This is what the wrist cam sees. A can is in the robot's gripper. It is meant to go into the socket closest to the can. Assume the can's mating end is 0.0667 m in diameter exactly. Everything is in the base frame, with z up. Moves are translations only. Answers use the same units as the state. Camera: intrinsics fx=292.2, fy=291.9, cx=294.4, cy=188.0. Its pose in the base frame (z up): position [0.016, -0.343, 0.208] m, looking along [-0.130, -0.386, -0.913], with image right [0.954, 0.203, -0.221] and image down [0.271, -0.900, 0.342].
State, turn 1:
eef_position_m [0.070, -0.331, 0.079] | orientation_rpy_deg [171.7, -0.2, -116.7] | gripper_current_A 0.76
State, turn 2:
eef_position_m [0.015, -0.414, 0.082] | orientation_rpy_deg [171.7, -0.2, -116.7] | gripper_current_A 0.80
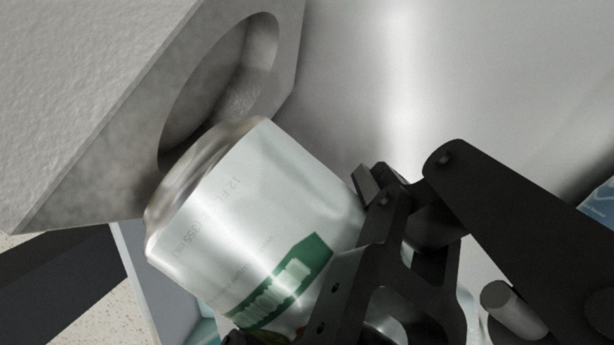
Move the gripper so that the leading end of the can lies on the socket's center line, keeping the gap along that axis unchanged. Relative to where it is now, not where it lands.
[0.009, 0.024, -0.009]

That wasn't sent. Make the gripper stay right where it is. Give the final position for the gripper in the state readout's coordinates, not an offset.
[0.015, -0.414, 0.082]

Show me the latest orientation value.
[171.7, -0.2, -116.7]
